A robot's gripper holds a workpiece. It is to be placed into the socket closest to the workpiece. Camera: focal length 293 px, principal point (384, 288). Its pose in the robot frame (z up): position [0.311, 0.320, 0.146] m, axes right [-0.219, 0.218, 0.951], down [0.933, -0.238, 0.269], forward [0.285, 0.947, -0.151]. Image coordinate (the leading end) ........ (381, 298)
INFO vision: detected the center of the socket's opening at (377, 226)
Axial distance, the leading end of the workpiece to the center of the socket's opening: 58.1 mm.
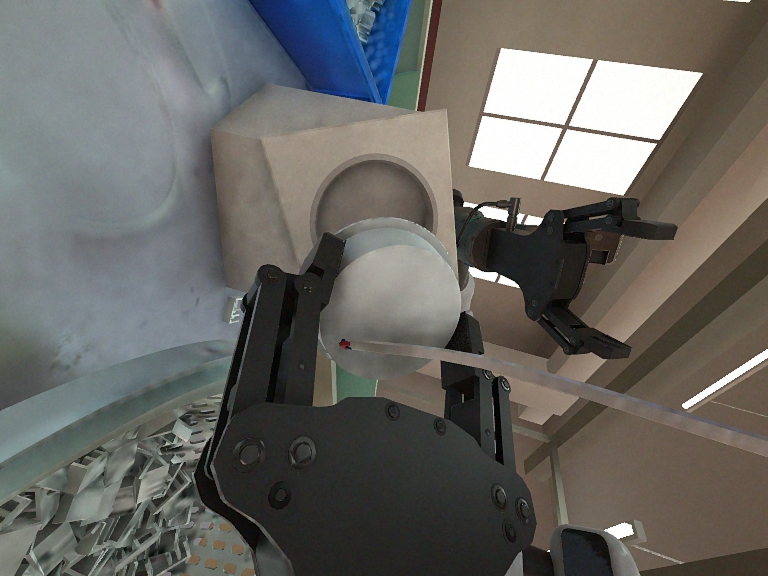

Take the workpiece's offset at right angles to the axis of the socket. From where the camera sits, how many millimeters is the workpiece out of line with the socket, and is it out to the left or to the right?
14.9 mm, to the left
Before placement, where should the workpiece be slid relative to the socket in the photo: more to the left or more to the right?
It should be slid more to the right.
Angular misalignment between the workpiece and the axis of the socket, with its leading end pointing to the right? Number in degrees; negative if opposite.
1
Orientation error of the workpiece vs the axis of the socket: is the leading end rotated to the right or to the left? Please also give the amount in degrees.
right, 1°
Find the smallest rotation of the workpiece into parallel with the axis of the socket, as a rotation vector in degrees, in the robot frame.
[0, 0, -1]
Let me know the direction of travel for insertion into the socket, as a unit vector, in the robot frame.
[0.00, 0.86, -0.50]
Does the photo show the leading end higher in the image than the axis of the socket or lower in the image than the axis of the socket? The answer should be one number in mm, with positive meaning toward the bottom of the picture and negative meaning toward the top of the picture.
23.5
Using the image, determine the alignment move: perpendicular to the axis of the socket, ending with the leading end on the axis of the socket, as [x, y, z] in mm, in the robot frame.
[-26.3, 4.6, 7.9]
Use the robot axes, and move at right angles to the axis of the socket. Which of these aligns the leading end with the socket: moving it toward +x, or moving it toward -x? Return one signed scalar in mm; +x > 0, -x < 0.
-26.3
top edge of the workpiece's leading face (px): (381, 216)
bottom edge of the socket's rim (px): (378, 283)
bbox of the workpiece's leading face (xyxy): [297, 216, 453, 366]
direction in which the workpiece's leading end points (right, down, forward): [-0.28, -0.35, 0.89]
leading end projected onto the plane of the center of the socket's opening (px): (355, 264)
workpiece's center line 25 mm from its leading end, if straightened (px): (399, 323)
